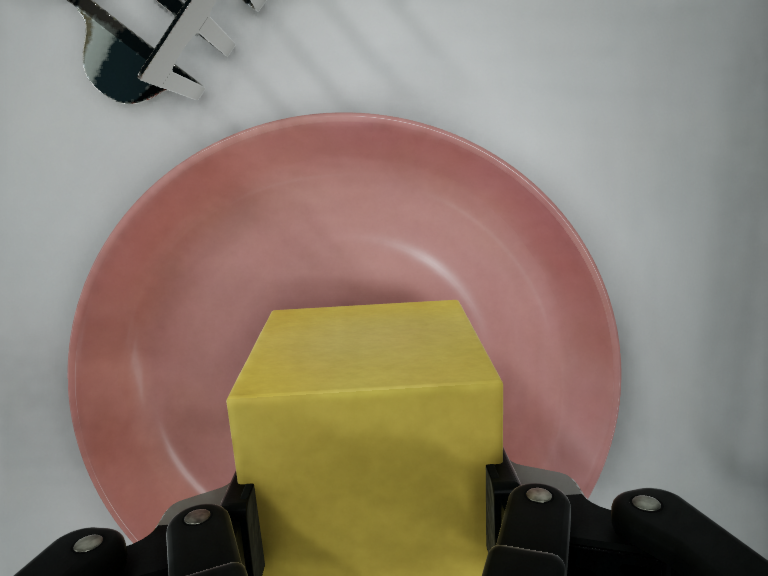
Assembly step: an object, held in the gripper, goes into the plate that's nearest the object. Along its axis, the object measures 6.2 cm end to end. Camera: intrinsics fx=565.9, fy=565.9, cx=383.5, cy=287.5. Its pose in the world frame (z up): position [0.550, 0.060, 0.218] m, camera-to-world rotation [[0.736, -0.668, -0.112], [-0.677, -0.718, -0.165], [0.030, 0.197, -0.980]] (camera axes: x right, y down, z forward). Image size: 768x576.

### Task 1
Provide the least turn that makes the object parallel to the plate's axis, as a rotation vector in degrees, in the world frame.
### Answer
[-3, 3, 0]
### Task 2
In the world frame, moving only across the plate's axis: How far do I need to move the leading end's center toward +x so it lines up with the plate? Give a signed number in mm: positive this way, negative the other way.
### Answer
-11.9
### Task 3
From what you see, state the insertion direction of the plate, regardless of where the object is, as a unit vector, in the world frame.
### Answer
[0.00, 0.00, -1.00]
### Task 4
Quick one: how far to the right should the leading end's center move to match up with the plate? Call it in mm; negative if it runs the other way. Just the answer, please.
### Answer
-7.4
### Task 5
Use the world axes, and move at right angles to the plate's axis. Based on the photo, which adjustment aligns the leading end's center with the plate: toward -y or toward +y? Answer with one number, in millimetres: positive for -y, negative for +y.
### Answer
+1.5
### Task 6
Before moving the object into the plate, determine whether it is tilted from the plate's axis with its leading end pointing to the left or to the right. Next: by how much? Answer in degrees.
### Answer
0 degrees
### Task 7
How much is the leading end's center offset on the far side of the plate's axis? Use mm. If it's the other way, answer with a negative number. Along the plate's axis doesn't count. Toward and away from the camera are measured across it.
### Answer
-9.4
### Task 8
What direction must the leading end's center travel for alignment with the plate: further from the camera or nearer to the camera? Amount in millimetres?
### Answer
further, 9.4 mm
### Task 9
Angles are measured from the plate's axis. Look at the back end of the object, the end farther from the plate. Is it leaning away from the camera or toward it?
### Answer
Away
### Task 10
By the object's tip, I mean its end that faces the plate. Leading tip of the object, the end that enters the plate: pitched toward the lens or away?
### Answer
Toward the lens
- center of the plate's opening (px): [348, 399]
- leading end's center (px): [370, 388]
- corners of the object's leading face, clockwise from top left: [271, 309], [458, 298], [461, 460], [289, 471]
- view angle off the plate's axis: 23 degrees
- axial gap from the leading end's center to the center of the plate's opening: 12.6 mm
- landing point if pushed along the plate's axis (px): [370, 375]
